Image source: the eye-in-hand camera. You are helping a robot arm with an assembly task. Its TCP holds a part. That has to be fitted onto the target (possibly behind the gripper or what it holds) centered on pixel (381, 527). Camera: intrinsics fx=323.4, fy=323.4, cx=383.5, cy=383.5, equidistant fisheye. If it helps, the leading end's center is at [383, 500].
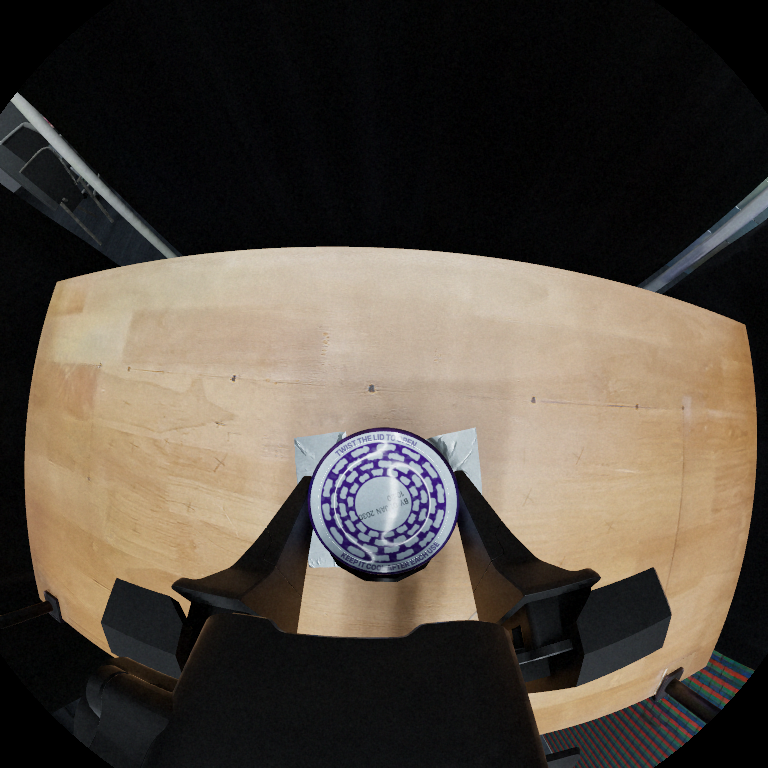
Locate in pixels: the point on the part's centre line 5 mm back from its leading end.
[383, 502]

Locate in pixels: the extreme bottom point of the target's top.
[381, 583]

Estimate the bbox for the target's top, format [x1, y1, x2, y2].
[320, 467, 443, 582]

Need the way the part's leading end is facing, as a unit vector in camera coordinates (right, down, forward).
[0.03, 0.19, 0.98]

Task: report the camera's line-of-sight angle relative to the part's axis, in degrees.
9.9

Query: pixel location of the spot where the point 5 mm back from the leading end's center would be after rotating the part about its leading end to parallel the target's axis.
[383, 503]

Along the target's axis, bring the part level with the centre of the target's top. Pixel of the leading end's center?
[384, 498]

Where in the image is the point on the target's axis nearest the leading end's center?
[380, 531]

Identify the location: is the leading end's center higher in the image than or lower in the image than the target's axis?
higher

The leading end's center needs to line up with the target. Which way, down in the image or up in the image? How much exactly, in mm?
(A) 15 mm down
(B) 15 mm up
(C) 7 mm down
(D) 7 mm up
A
